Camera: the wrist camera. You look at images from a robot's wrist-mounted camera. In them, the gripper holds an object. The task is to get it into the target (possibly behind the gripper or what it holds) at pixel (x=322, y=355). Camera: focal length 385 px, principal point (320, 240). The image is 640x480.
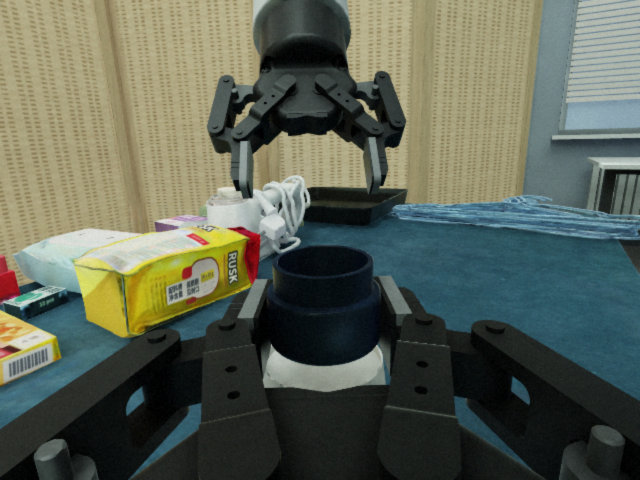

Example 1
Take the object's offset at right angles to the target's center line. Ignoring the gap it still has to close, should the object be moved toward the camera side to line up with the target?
No
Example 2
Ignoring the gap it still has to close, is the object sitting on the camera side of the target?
Yes
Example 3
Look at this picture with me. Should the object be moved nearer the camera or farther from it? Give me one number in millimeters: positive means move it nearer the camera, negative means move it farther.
-21.1 mm
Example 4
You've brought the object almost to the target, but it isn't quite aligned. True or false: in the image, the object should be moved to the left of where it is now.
True
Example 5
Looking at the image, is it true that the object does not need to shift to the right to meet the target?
Yes
